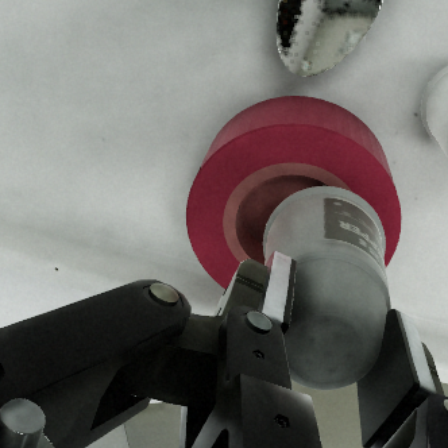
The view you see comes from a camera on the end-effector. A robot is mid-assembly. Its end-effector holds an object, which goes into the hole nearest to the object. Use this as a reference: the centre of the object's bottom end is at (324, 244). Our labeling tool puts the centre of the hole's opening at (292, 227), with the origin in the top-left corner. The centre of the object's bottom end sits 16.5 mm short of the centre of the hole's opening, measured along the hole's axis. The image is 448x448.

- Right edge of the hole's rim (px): (350, 229)
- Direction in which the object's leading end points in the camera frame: [0.04, -0.38, 0.93]
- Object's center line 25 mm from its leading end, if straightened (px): (325, 283)
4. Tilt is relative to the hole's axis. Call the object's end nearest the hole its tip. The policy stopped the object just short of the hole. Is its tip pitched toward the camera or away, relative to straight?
Its tip is pitched away from the camera.
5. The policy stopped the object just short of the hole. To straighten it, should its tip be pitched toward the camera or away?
Its tip should be pitched toward the camera.
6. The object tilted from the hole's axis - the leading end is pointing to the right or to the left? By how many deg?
Right, 1°
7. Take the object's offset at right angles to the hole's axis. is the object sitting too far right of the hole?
yes
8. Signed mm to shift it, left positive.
12 mm
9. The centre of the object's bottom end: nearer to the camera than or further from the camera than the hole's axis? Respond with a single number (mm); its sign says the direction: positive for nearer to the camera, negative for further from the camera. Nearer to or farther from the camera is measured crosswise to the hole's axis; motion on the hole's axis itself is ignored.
3
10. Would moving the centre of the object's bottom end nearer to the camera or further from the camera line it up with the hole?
Further
